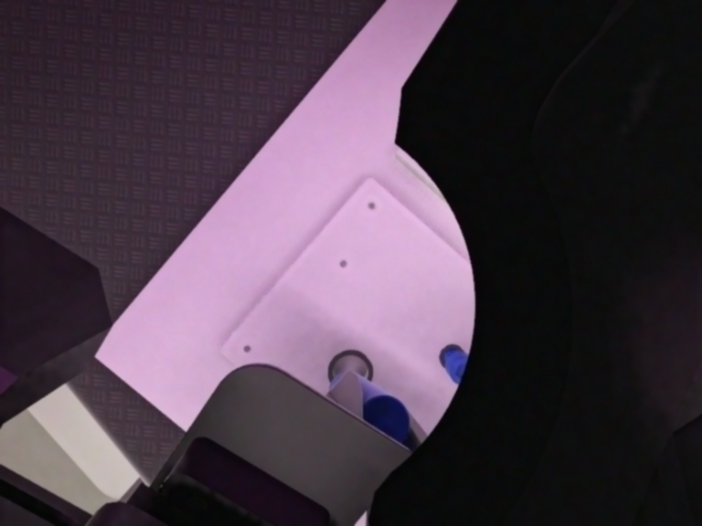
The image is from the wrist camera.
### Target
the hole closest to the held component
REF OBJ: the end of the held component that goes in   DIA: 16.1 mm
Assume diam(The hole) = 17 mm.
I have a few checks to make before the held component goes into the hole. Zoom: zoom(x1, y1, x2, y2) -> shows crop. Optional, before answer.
zoom(190, 306, 410, 526)
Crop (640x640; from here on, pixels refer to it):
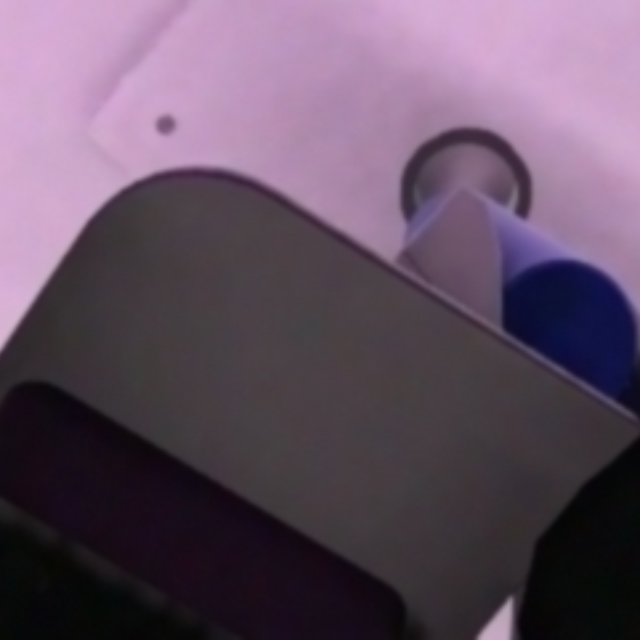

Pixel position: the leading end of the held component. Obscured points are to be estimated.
(458, 246)

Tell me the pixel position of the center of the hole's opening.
(466, 194)

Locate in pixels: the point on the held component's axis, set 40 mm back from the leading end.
(533, 320)

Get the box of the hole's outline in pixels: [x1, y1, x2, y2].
[414, 143, 517, 245]

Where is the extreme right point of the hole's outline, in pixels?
(518, 195)

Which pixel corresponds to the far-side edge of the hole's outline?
(465, 245)

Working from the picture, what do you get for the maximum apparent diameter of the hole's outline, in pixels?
104 px

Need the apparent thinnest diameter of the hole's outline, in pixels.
101 px

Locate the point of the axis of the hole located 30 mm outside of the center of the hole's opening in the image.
(465, 275)

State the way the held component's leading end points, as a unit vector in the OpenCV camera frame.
[-0.21, 0.15, 0.97]

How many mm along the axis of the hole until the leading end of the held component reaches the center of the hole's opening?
23.4 mm

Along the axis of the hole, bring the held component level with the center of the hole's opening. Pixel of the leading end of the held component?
(459, 187)

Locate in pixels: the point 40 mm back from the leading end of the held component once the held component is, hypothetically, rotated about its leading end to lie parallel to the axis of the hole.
(455, 405)

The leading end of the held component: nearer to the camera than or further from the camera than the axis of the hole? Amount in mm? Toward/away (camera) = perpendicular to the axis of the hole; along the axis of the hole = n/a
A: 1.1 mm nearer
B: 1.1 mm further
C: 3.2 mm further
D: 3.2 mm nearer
A

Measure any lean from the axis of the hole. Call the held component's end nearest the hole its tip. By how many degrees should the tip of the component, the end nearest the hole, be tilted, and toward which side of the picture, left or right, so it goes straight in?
12° to the right

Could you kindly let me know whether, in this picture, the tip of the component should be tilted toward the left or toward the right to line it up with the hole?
The tip should be tilted toward the right.

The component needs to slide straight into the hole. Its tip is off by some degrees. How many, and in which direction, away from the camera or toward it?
12 degrees, away from the camera.

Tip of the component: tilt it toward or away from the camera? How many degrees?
Toward, 12°
